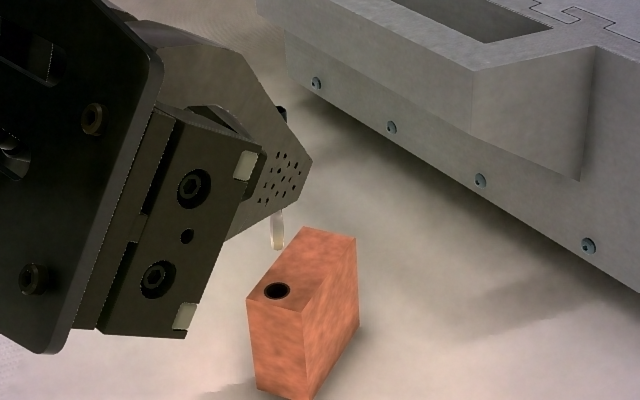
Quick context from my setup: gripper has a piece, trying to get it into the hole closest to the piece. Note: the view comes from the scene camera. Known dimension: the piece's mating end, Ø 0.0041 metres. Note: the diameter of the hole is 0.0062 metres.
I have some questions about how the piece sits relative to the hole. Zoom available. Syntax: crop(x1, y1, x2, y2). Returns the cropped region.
crop(220, 210, 340, 330)
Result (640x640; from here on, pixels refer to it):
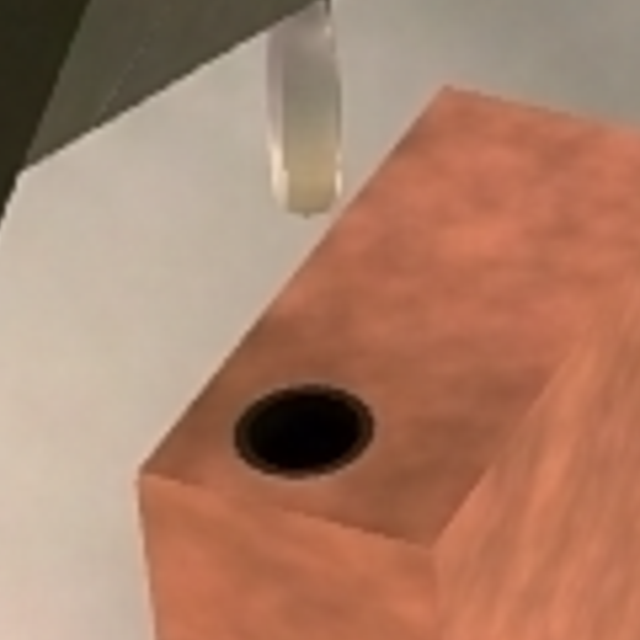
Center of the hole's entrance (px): [304, 431]
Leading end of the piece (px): [307, 206]
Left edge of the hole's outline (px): [245, 437]
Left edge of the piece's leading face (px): [273, 208]
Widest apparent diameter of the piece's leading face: 68 px
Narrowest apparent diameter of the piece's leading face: 38 px
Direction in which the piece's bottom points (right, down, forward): [0.00, 0.86, 0.52]
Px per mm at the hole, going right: 18.9
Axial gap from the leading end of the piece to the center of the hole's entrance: 10 mm
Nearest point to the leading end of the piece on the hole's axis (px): [288, 285]
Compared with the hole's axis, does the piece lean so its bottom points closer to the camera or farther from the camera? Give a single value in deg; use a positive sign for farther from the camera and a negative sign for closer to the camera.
-3
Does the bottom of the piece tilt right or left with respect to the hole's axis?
Left
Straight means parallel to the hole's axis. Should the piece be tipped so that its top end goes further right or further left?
left
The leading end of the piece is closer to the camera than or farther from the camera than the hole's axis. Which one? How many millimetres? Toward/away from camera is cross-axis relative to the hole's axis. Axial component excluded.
Farther, 7 mm
